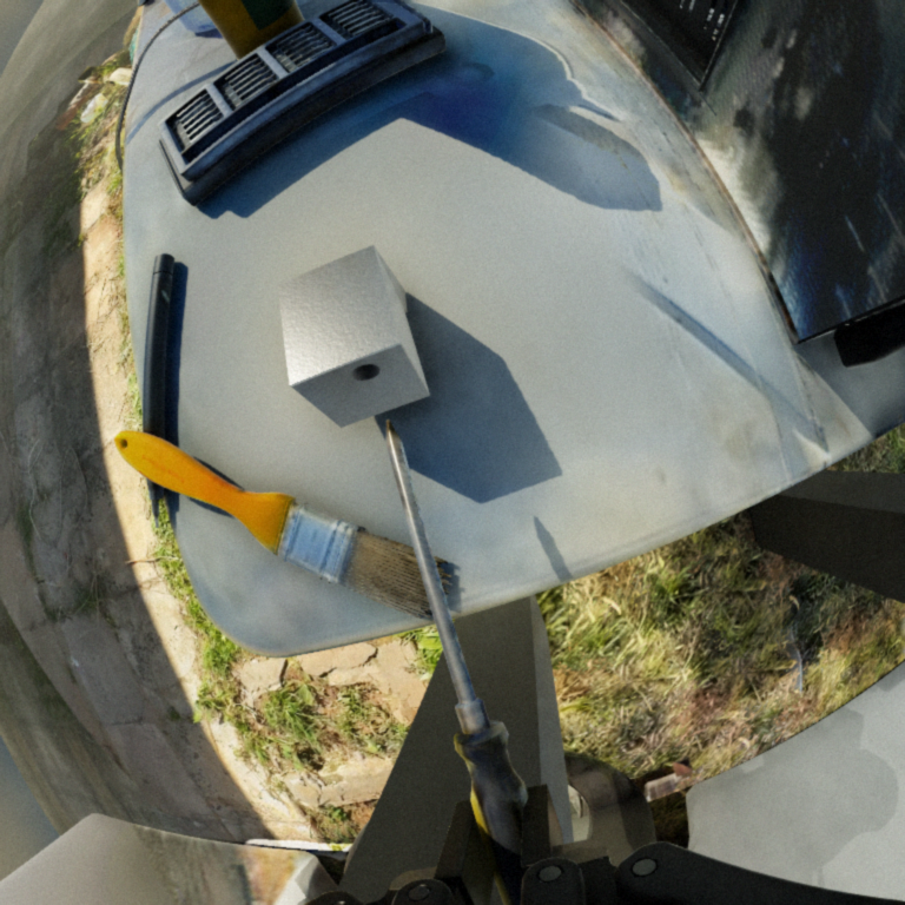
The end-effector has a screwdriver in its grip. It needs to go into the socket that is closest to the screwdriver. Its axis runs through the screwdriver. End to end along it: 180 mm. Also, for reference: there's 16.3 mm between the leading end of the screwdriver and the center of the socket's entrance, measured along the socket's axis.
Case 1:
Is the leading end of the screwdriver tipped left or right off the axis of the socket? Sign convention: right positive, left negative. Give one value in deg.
1

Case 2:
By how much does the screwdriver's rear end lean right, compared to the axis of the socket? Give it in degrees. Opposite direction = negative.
-1

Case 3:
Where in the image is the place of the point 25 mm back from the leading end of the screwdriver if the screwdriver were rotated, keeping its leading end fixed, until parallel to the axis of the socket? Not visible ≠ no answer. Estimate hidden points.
[408, 498]

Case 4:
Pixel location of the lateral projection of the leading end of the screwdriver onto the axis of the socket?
[377, 419]

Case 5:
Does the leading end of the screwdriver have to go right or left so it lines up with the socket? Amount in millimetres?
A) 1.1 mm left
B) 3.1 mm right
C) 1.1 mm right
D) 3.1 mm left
D

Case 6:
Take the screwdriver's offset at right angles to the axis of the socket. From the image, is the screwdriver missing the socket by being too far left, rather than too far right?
No

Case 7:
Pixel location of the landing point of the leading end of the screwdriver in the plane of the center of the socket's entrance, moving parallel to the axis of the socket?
[376, 374]

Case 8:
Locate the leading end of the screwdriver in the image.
[388, 420]

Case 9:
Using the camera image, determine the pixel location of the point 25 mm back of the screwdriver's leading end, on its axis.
[408, 499]

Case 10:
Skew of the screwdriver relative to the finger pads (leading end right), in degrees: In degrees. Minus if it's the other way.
0

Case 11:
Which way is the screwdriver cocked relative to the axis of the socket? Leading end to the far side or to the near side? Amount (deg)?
1° to the near side

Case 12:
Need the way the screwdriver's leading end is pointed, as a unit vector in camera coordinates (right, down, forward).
[-0.27, -0.92, 0.30]

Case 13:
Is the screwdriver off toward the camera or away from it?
away

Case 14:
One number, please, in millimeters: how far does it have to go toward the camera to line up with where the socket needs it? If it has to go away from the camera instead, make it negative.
+2.9 mm

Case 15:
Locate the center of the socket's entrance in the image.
[365, 372]

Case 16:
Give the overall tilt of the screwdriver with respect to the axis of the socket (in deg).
1
